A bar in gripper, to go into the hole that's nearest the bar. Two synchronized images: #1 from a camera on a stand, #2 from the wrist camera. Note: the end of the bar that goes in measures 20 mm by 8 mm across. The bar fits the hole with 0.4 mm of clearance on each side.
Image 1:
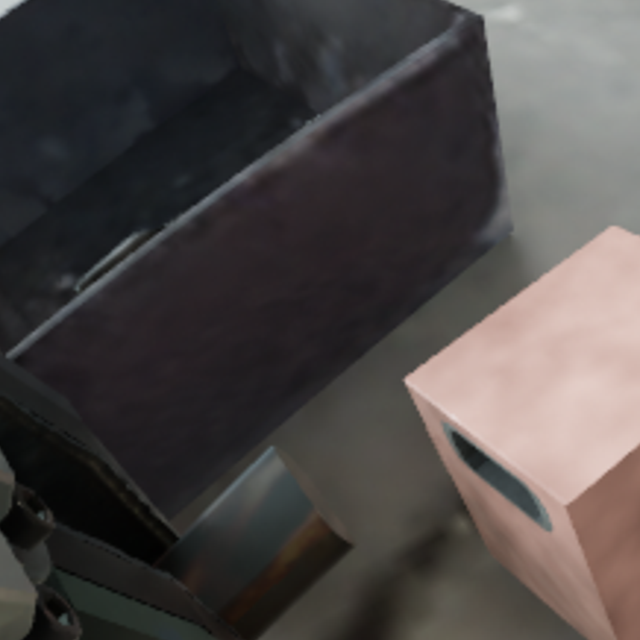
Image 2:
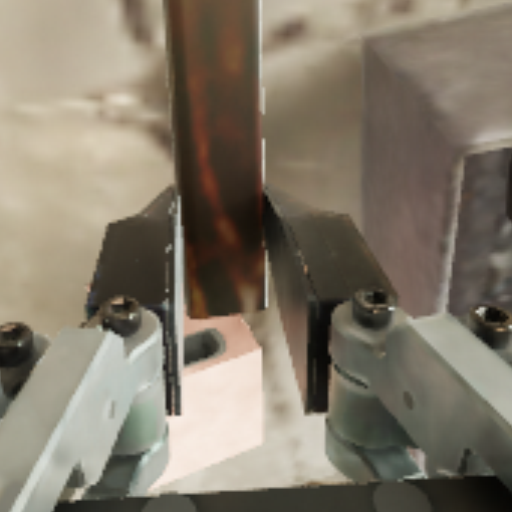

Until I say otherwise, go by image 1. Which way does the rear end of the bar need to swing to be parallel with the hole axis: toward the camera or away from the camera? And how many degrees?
14.4° toward
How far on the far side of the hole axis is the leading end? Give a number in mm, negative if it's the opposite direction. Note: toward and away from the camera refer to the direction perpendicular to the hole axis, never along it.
+1
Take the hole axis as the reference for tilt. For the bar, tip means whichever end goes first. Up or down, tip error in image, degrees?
Up 5.9°
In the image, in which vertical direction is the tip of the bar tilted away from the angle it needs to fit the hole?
Up
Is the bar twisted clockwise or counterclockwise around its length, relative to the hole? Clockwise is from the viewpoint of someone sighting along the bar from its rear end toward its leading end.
clockwise
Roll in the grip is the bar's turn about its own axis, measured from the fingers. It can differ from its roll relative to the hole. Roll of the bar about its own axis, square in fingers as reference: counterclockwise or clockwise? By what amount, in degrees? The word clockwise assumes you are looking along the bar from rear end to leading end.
8.4° counterclockwise
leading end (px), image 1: x=313, y=493
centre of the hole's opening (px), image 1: x=495, y=475
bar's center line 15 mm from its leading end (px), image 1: x=239, y=565
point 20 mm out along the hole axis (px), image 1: x=384, y=562
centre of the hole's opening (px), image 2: x=181, y=352
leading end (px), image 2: x=225, y=307
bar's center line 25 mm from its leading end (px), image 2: x=221, y=211
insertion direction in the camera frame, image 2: [0.07, 0.83, 0.56]
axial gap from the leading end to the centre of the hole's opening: 22 mm
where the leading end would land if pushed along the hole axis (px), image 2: x=229, y=365
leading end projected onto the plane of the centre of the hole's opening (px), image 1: x=435, y=401
